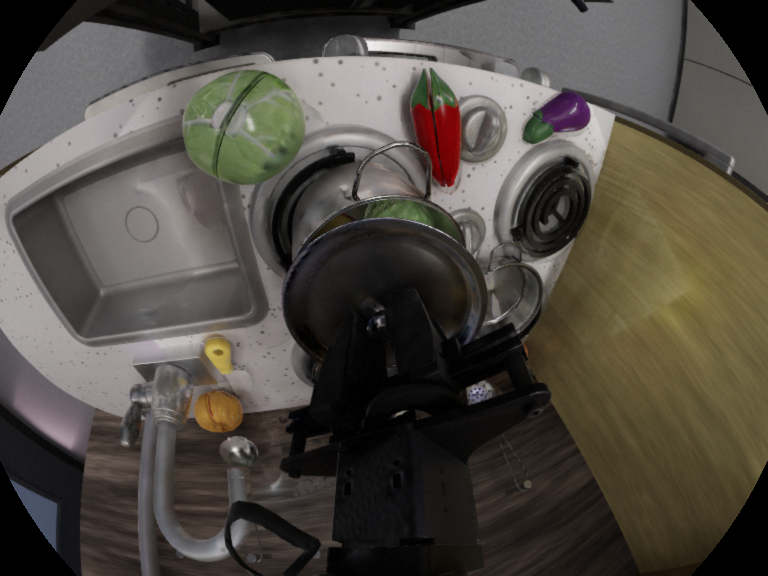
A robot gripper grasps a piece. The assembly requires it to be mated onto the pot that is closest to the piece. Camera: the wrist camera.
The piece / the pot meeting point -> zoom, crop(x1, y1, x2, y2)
crop(200, 100, 520, 420)
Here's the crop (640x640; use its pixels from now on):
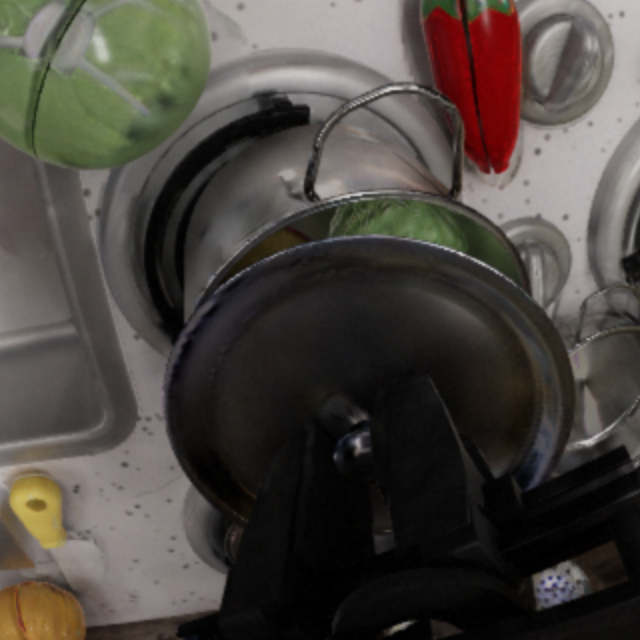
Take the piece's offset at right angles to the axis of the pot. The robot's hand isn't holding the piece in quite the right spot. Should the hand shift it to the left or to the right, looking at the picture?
It should shift it to the right.
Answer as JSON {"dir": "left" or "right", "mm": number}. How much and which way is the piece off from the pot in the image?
{"dir": "left", "mm": 5}
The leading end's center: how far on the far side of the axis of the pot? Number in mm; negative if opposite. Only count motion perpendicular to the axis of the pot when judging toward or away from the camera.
4
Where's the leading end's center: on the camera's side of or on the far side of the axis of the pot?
Far side
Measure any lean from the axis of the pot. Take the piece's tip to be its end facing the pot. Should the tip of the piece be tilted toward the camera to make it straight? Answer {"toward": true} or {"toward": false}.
{"toward": true}
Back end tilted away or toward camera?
toward
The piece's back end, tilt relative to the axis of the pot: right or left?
Left
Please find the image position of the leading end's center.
(369, 420)
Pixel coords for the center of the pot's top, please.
(368, 364)
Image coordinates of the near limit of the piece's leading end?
(311, 262)
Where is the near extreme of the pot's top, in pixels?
(305, 205)
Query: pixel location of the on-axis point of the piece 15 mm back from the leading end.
(369, 464)
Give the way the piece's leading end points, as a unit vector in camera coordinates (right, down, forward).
[0.00, -0.57, 0.82]
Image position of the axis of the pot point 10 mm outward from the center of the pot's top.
(379, 391)
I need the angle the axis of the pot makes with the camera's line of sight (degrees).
43°
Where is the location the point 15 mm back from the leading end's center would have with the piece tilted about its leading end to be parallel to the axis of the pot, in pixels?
(387, 467)
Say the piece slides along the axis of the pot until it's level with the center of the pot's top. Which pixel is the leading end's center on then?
(354, 382)
